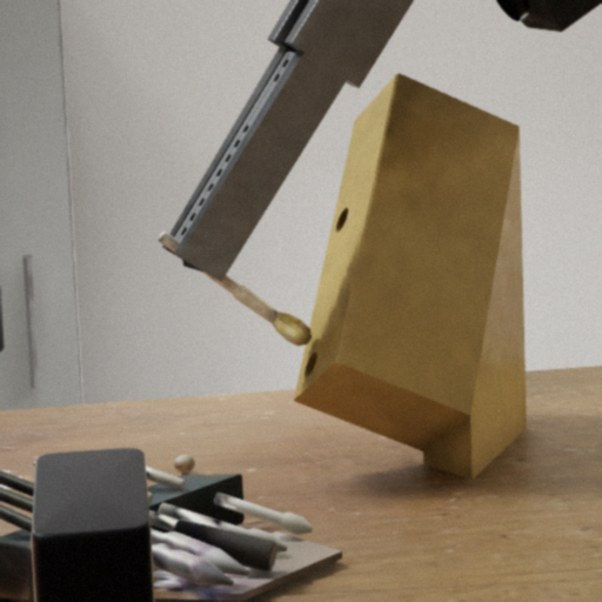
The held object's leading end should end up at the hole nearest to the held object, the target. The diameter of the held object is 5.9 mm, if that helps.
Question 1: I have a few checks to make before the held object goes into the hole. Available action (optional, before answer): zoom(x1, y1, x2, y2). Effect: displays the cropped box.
zoom(190, 250, 380, 440)
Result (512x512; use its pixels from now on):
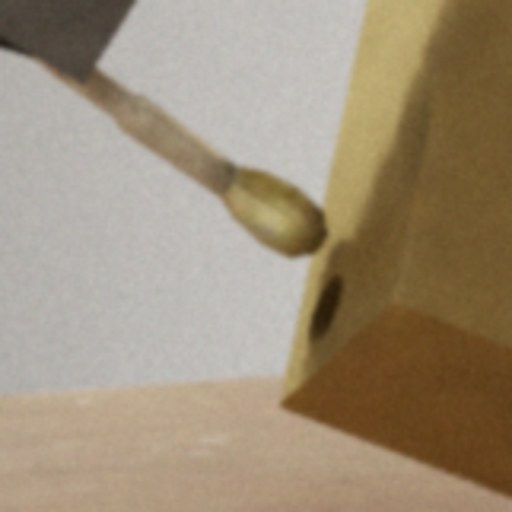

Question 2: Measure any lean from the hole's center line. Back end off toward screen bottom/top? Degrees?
Toward screen top, 13°

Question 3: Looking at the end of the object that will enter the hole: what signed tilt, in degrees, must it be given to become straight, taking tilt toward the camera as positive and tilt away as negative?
6°

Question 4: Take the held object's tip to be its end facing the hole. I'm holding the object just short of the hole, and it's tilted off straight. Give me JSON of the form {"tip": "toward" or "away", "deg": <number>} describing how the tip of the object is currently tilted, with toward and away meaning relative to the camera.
{"tip": "away", "deg": 6}

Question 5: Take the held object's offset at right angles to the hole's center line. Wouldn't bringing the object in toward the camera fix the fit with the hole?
Yes

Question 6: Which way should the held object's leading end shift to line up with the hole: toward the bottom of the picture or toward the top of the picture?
Down
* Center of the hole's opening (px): [325, 309]
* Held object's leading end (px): [319, 244]
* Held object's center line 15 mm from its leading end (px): [190, 151]
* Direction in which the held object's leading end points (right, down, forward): [0.76, 0.55, 0.35]
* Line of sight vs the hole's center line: 74°
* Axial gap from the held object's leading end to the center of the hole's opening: 1.4 mm
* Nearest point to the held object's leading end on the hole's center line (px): [311, 303]
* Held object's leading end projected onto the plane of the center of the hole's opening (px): [333, 249]
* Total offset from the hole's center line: 6.9 mm
